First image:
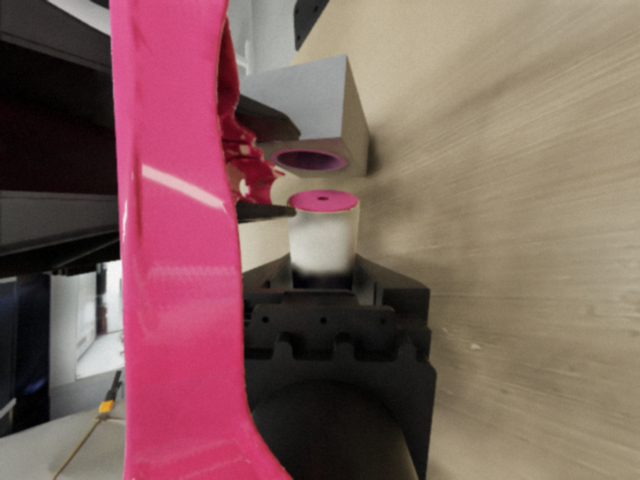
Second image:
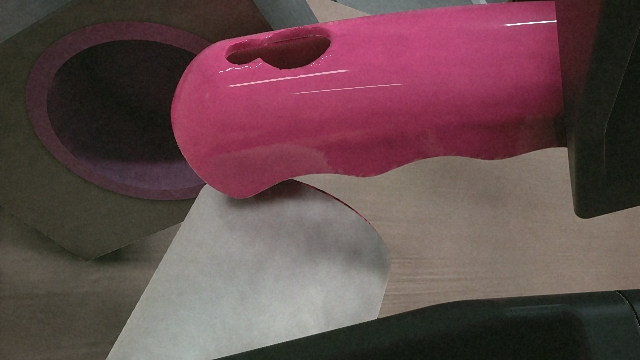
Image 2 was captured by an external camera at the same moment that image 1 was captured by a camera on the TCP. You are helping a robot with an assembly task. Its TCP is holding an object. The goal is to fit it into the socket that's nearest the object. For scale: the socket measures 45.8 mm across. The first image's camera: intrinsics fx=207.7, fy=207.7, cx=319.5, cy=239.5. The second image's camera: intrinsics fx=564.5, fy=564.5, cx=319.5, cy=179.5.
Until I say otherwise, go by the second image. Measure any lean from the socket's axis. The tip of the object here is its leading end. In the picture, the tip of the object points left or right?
right

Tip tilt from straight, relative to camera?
11° toward the camera.

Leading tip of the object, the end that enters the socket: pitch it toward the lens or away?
Away

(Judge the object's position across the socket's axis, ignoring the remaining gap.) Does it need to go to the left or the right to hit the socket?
left

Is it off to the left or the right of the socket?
right

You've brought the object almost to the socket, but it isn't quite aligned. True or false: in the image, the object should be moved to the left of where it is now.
True

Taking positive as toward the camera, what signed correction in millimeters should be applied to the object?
+1.7 mm

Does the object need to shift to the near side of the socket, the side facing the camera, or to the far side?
near
